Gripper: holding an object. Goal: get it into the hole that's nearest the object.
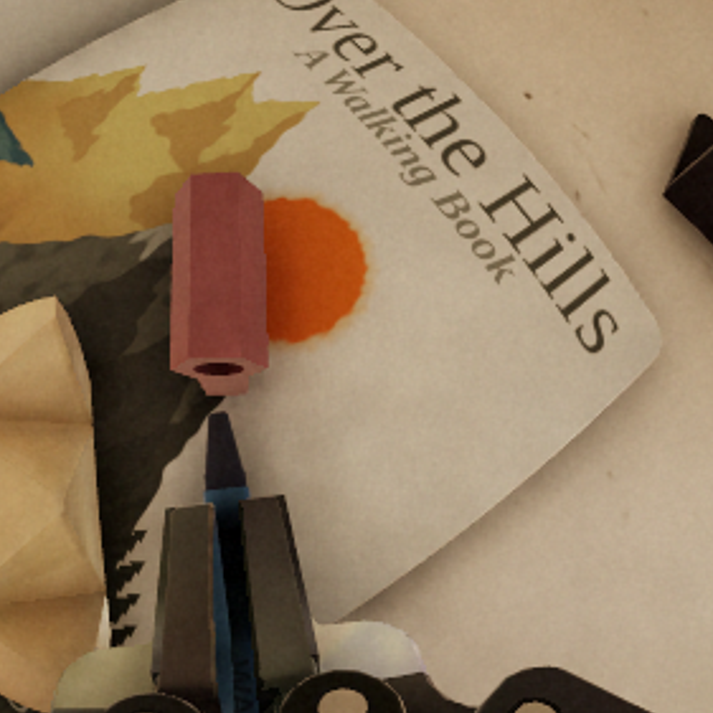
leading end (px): (217, 413)
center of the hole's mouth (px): (218, 369)
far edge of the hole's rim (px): (218, 375)
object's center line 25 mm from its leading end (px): (233, 559)
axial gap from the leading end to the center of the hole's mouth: 7.3 mm
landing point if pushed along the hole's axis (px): (217, 371)
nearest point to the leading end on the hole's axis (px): (218, 411)
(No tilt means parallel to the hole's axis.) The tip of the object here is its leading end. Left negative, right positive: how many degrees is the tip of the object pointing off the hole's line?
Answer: -6°
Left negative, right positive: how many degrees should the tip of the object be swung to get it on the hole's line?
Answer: 6°
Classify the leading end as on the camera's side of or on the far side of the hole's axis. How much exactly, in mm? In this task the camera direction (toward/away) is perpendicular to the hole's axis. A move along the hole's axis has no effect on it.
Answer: 1.7 mm to the far side
